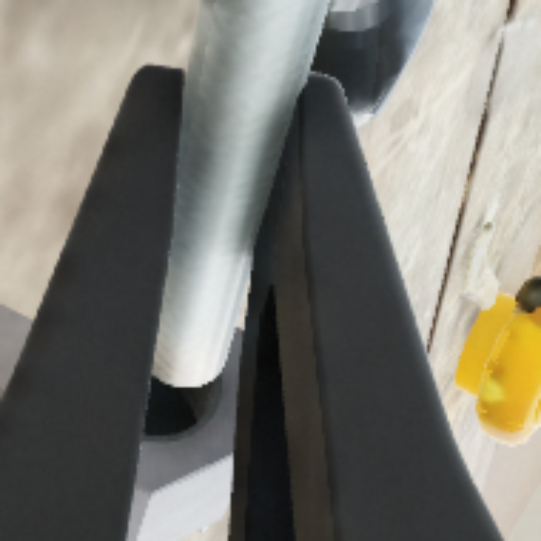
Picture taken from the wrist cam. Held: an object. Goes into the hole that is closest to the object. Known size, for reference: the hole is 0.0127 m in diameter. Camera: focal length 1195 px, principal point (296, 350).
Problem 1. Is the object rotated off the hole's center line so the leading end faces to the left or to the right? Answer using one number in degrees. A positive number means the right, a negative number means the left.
+2

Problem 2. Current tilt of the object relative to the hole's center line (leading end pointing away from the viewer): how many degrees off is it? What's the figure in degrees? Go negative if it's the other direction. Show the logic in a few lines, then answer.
Leading end at (182, 354)
30 mm back along its center line: (230, 151)
If it were straight, that would be at (239, 171)
The difference has a component of 17.4 px away from the viewer
At about 10.32 px/mm, that's 17.4 / 10.32 = 1.7 mm
Its rear end leans asin(1.7 / 30) = 3° that way, so its leading end points toward the viewer
So: -3

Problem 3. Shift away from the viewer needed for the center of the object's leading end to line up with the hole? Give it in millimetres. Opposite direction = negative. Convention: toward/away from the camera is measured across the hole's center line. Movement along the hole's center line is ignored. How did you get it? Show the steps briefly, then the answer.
Leading end at (182, 354), hole at (155, 380)
Gap along the axis ≈ 10.2 mm
Pushed straight in, it lands at (168, 399)
Its miss has a component of 14.3 px toward the viewer
Scale that way ≈ 8.48 px/mm
Offset = 14.3 / 8.48 = 1.7 mm
So: +1.7

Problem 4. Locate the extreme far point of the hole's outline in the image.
(170, 330)

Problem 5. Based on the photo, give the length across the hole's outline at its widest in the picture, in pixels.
122

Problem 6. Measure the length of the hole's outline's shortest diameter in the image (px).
106

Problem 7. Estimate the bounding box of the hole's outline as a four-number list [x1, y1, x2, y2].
[95, 327, 214, 435]

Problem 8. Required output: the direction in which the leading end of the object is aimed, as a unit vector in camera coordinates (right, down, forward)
[-0.20, 0.52, 0.83]

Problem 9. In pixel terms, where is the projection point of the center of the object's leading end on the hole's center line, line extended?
(168, 334)

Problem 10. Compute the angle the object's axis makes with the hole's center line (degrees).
4
